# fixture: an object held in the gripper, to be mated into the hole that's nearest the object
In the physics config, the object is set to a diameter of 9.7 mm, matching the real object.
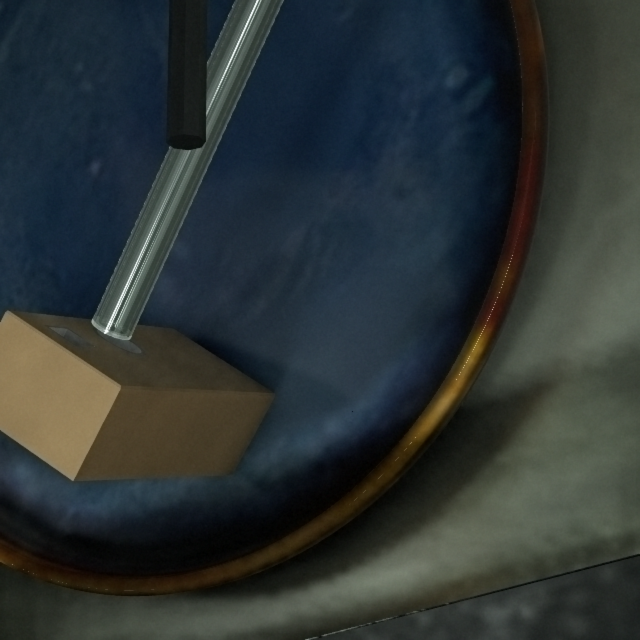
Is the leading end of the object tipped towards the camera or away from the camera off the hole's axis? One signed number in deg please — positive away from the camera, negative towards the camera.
4
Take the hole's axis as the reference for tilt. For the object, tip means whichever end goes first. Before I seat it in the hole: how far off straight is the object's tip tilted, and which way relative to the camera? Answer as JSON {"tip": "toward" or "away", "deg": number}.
{"tip": "away", "deg": 4}
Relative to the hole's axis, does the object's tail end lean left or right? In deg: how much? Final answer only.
3° left
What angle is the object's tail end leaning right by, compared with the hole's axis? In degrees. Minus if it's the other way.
-3
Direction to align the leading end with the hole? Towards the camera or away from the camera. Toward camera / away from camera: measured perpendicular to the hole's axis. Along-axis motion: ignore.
away
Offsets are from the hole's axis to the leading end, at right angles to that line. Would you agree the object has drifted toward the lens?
Yes
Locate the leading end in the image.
(111, 329)
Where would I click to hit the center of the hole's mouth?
(119, 341)
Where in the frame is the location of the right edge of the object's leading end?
(130, 338)
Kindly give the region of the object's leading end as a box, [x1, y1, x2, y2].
[91, 319, 130, 340]
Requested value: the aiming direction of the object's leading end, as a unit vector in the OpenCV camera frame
[-0.42, 0.88, 0.23]
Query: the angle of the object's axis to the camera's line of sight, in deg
74
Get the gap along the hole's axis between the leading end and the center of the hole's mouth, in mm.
2.8
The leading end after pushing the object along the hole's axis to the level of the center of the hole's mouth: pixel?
(105, 340)
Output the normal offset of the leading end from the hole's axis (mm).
6.6
